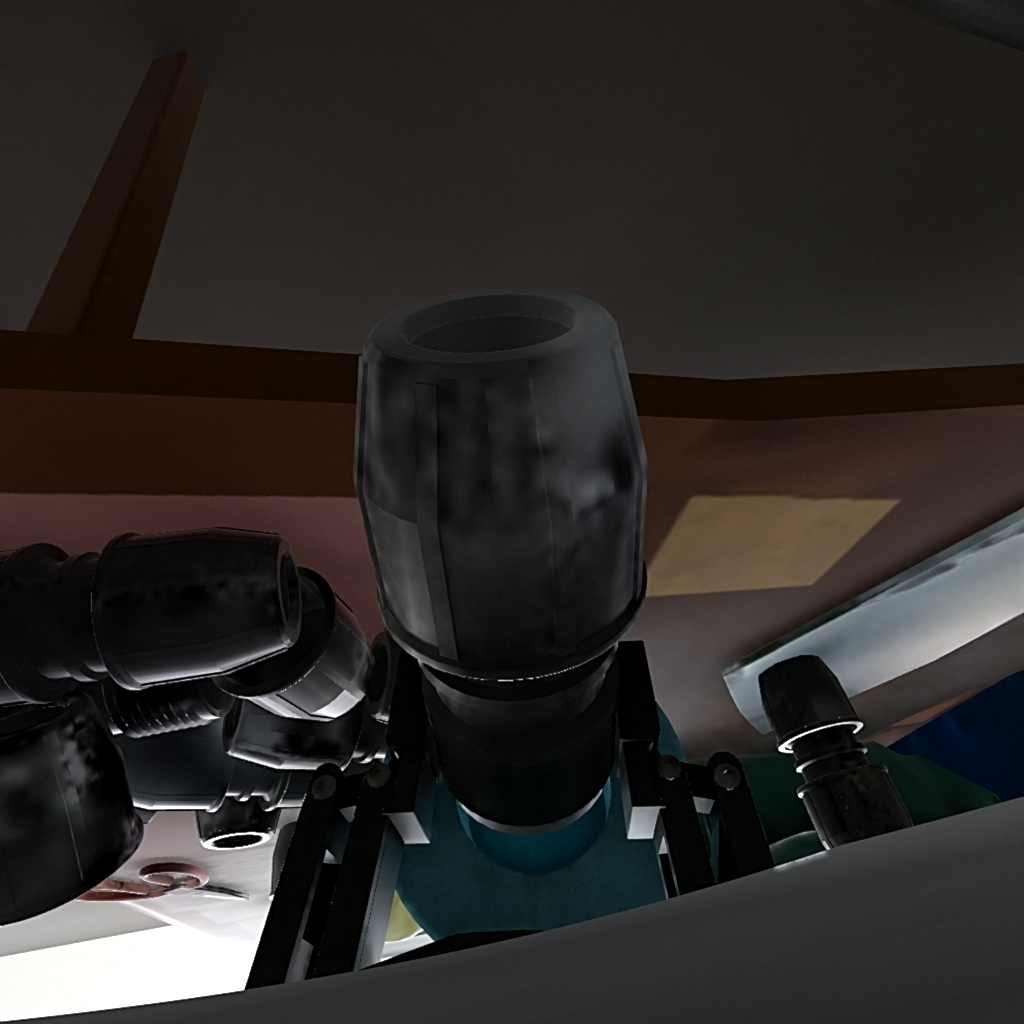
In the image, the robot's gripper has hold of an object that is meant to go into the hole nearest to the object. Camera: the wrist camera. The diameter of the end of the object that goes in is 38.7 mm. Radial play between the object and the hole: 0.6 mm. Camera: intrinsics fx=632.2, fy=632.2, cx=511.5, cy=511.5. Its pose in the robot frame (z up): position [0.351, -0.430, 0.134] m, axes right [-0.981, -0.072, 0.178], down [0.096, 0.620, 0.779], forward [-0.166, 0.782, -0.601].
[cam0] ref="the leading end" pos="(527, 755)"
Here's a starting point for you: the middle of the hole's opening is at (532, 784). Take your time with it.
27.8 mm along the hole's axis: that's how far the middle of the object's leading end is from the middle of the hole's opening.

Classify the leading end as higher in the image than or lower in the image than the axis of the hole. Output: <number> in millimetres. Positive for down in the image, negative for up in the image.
+0.6
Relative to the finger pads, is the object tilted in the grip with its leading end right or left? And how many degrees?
left, 1°
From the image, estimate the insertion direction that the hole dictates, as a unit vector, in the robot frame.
[-0.14, 0.99, 0.00]
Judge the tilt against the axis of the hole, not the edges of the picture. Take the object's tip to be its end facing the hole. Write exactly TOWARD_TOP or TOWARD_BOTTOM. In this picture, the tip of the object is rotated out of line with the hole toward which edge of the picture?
TOWARD_BOTTOM
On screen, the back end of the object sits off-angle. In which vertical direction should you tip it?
Down
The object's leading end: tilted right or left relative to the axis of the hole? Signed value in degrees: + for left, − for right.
0
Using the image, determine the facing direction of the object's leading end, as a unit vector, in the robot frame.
[-0.08, 0.94, 0.32]
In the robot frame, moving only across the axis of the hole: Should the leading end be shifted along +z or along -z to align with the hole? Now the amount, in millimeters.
-z, 0.6 mm
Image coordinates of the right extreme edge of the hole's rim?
(610, 783)
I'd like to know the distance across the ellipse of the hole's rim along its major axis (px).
165 px
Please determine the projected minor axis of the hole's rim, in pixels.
155 px
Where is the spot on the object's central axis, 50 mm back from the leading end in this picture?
(511, 583)
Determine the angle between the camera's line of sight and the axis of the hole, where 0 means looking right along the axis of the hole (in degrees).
14°
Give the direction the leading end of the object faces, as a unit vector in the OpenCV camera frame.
[0.07, 0.83, 0.56]
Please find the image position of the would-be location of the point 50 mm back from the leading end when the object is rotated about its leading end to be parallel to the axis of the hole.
(511, 663)
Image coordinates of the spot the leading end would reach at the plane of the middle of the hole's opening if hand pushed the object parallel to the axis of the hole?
(532, 787)
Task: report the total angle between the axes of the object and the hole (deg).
19°
